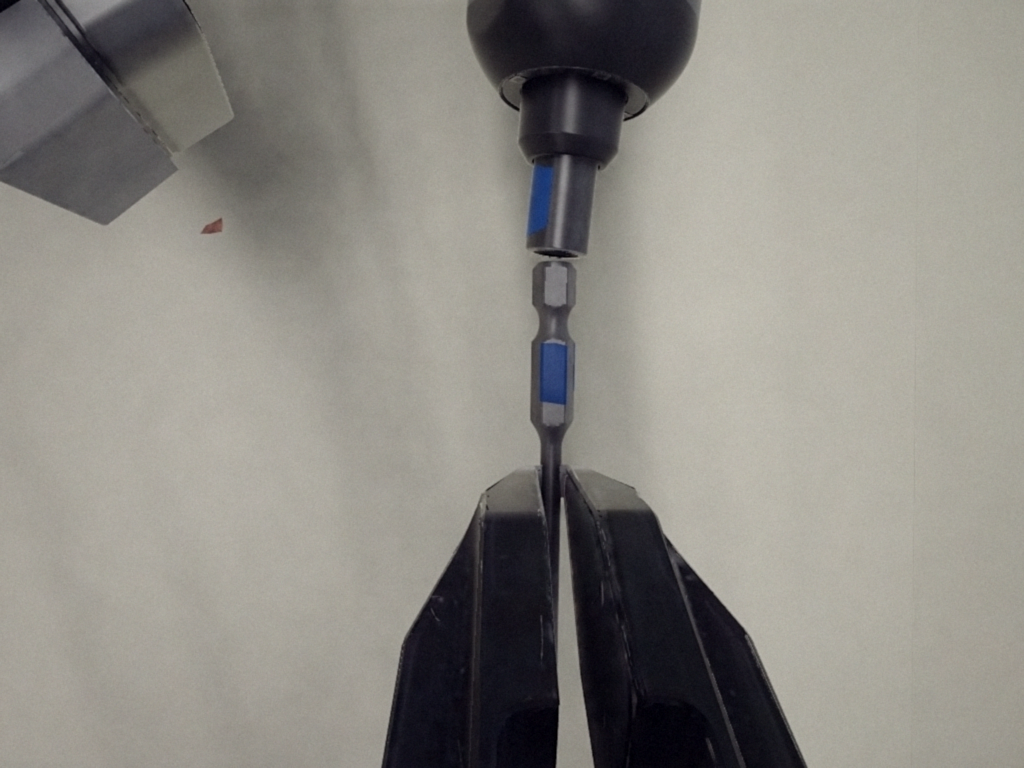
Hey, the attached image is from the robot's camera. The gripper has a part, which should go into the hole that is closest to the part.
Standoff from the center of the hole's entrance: 1.5 mm
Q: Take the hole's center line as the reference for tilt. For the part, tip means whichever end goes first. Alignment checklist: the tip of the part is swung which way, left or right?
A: left
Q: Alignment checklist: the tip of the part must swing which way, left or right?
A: right
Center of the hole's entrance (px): [555, 254]
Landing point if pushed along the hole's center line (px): [555, 252]
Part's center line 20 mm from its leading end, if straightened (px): [540, 386]
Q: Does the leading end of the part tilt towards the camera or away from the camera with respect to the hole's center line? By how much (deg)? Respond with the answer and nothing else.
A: 0.3 degrees towards
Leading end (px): [554, 262]
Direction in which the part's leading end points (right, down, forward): [0.01, -1.00, -0.07]
